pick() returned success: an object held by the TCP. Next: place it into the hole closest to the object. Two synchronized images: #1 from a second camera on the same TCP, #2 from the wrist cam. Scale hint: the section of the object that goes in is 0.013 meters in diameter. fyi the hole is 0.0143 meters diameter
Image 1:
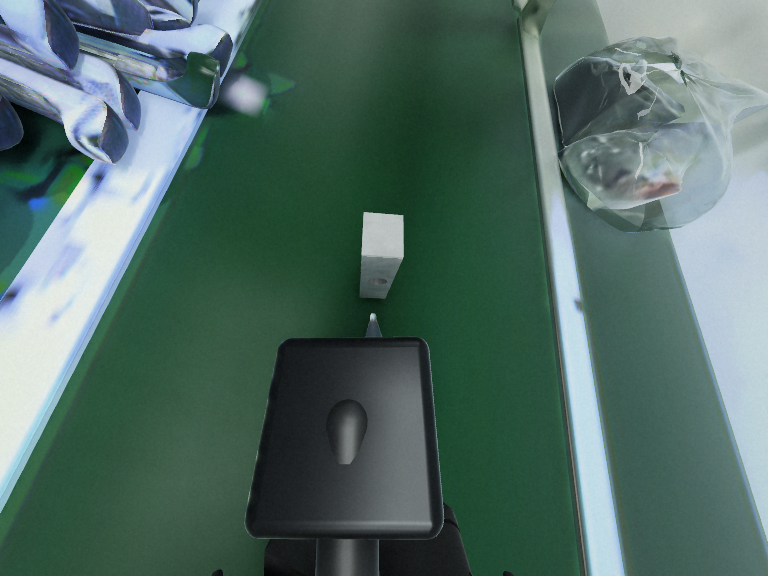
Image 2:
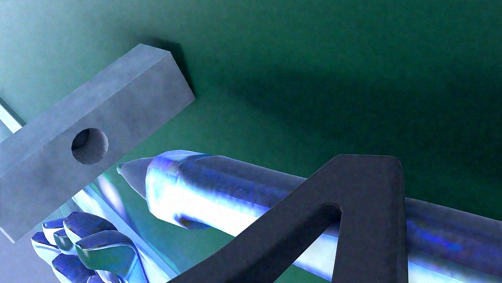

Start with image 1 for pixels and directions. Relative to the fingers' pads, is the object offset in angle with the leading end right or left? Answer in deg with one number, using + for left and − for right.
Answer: 0.5
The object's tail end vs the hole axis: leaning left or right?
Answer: Right
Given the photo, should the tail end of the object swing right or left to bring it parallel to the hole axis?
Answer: Left
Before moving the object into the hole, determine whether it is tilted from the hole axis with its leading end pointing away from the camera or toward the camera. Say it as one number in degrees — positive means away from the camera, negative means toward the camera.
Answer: -8.6
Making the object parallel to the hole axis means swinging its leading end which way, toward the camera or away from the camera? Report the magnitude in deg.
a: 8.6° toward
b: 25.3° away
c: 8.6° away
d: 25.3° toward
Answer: c
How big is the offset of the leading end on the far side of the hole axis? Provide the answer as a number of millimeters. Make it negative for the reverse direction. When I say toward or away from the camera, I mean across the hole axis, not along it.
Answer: 0.6
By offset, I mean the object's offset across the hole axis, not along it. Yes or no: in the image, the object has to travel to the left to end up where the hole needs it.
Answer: No
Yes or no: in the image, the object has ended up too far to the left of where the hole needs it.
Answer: Yes
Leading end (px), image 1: x=373, y=313
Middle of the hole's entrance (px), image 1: x=377, y=281
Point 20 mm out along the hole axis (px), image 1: x=376, y=308
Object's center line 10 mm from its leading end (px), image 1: x=373, y=328
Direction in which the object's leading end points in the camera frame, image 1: [-0.02, -0.99, 0.15]
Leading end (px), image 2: x=120, y=167
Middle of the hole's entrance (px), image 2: x=90, y=146
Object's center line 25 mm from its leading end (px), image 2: x=158, y=179
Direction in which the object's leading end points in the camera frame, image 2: [-0.66, -0.12, 0.74]
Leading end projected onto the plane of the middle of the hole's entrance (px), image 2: x=94, y=149
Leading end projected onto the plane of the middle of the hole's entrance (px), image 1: x=374, y=281
